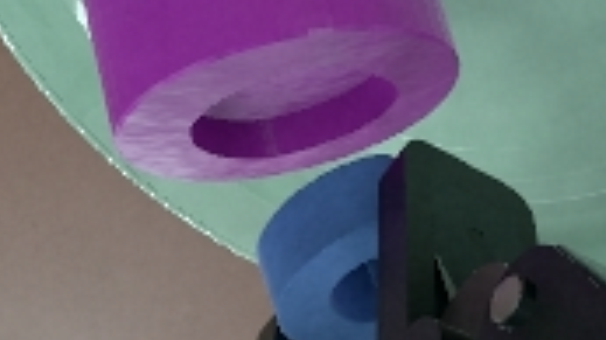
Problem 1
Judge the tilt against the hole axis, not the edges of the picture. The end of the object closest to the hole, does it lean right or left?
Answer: It leans left.

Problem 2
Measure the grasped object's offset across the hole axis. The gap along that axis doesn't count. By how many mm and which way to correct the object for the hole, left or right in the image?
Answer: 5 mm left

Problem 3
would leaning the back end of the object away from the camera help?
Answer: yes

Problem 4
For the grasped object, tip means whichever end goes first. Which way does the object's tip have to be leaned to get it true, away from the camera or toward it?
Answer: Toward
